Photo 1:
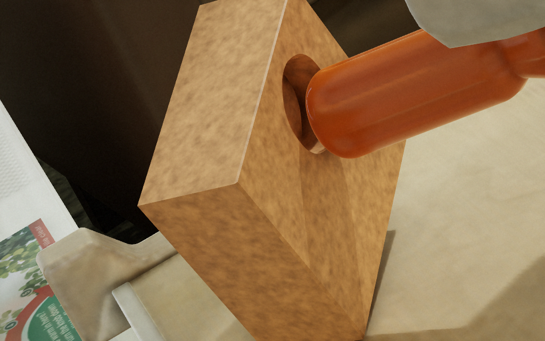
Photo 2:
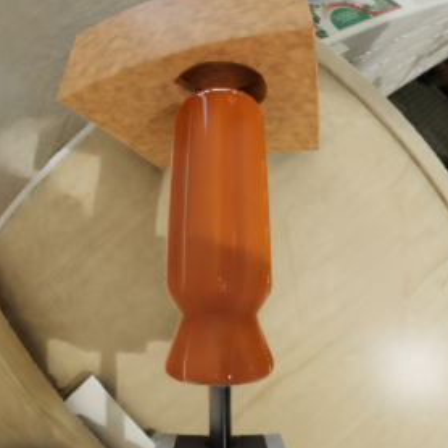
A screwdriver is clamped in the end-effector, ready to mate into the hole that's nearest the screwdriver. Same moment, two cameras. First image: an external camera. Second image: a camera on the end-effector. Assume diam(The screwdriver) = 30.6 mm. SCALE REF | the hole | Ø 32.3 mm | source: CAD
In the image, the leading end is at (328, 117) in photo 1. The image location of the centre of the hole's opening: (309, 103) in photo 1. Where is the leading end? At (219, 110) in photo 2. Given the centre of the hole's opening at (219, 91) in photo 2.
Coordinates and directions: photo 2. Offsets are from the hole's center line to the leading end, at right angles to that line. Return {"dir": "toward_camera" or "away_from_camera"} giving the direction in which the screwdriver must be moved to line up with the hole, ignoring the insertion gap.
{"dir": "toward_camera"}
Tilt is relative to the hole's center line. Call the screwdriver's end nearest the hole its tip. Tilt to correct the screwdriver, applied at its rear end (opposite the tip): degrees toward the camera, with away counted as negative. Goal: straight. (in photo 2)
-7.8°
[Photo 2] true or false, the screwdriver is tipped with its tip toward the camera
false
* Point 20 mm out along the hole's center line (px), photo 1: (363, 90)
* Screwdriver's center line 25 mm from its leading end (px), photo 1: (392, 92)
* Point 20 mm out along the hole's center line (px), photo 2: (219, 140)
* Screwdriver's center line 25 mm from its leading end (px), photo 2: (219, 169)
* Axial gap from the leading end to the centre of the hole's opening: 4 mm
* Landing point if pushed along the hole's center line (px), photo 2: (219, 101)
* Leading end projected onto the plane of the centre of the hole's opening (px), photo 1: (317, 120)
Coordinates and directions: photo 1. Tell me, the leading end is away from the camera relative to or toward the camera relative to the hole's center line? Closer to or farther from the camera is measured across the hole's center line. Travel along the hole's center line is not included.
Away
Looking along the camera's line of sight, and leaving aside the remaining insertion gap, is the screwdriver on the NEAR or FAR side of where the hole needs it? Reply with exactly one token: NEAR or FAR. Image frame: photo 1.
FAR
